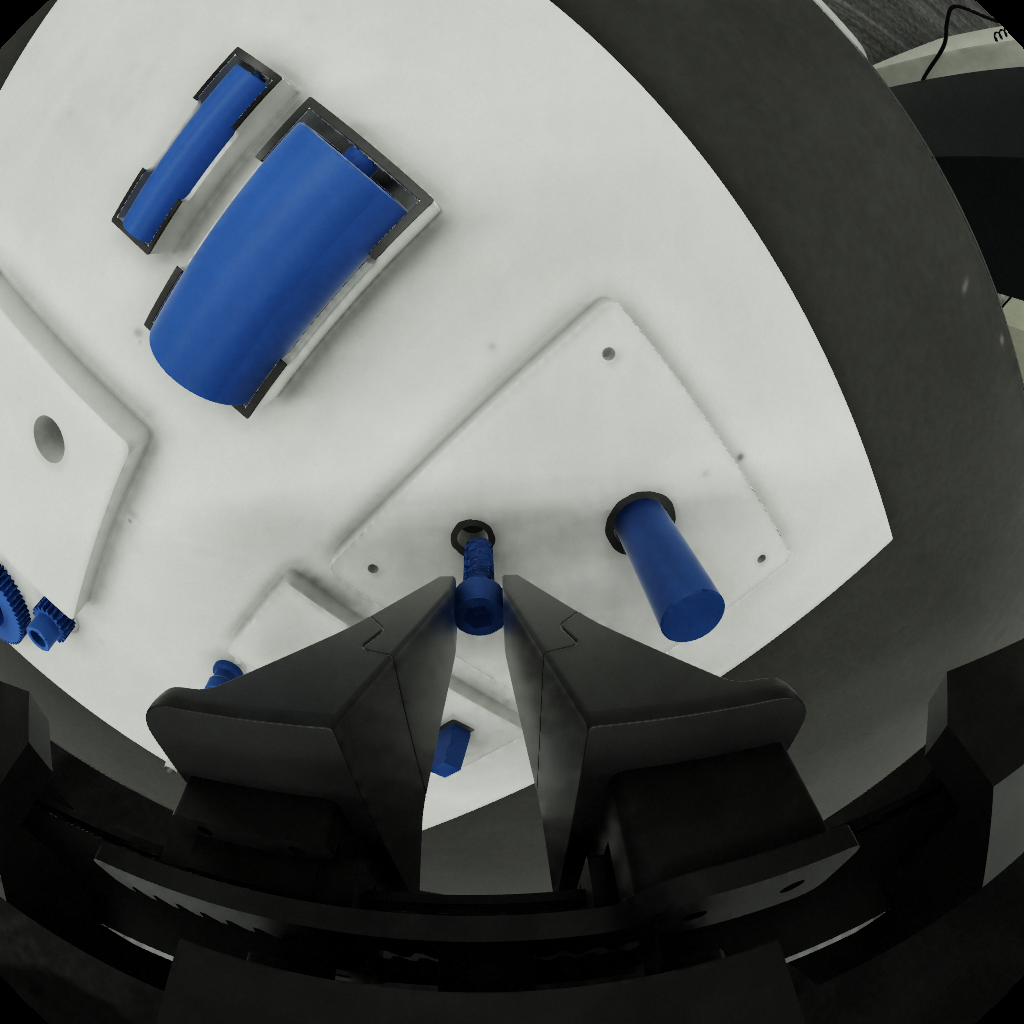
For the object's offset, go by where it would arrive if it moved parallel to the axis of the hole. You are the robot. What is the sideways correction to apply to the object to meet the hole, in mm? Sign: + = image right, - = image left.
-2 mm
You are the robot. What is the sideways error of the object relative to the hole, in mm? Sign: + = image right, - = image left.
+2 mm
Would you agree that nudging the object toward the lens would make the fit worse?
No
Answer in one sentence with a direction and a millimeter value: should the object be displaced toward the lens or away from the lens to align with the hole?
It should be displaced 2 mm toward the lens.
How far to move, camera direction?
2 mm toward the camera.
